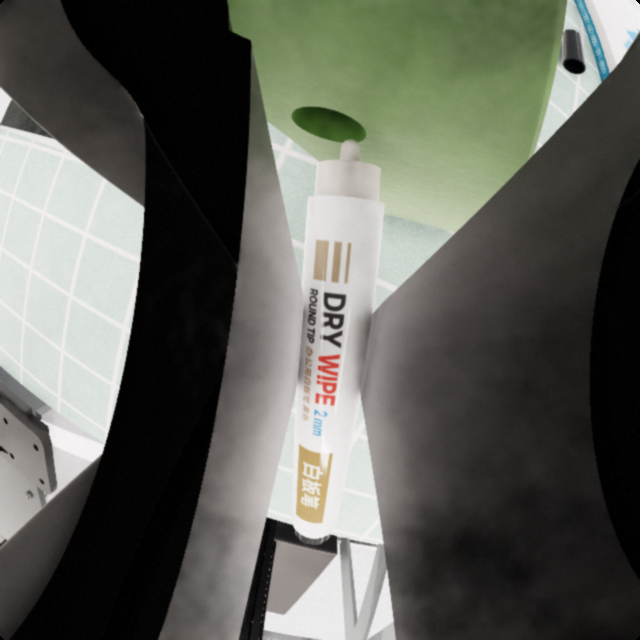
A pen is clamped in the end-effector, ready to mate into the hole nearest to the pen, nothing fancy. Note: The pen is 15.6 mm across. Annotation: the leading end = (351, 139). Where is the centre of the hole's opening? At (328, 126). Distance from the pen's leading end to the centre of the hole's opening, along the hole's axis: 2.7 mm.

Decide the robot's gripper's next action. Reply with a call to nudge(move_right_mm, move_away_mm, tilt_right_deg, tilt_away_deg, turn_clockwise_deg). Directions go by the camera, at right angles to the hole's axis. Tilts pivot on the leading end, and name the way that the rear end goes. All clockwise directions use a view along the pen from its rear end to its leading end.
nudge(-5.4, 2.8, -13, -5, 0)

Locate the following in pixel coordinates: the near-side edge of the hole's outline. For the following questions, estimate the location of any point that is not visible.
(332, 109)

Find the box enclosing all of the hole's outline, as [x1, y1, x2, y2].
[291, 106, 366, 143]

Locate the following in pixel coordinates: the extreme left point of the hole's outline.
(291, 116)

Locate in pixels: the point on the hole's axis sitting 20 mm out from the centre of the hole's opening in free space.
(301, 209)

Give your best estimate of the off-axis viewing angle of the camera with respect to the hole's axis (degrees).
66.1

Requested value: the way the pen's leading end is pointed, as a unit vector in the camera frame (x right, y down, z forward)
[0.08, -0.95, -0.29]

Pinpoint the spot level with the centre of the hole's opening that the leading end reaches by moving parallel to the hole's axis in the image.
(354, 128)
